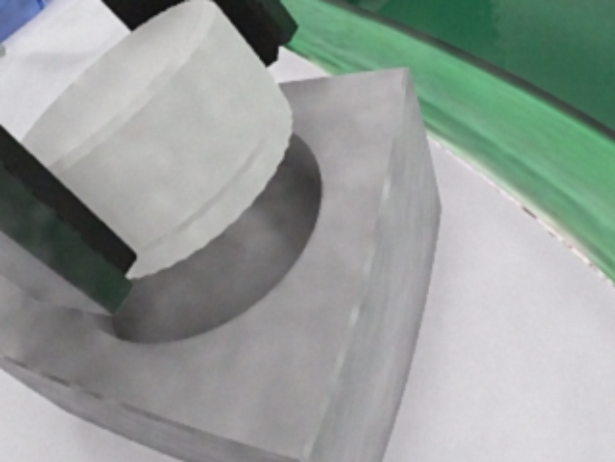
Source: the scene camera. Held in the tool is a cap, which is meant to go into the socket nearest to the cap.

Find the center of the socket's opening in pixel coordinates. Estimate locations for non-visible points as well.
(187,217)
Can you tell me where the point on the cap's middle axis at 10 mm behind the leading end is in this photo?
(139,128)
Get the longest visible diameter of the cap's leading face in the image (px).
259
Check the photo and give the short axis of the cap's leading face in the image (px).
113
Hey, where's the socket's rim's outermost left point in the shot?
(75,296)
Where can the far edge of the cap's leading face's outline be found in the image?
(155,141)
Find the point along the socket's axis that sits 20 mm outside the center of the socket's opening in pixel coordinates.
(115,122)
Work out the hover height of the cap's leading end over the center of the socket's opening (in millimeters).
5.4
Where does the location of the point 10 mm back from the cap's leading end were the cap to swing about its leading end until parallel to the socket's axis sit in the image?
(147,128)
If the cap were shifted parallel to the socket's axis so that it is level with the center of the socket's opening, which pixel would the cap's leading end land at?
(198,200)
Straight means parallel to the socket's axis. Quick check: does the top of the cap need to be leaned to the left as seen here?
No.
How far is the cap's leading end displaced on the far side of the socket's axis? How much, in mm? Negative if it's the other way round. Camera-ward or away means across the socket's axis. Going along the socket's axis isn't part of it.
+1.8
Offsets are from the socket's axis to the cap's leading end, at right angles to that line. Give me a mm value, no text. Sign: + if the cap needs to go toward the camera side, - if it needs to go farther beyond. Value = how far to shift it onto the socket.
1.8
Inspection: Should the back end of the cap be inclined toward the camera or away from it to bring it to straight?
The back end should be inclined 11° toward the camera.
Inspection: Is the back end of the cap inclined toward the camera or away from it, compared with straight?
The back end is inclined 11° away from the camera.
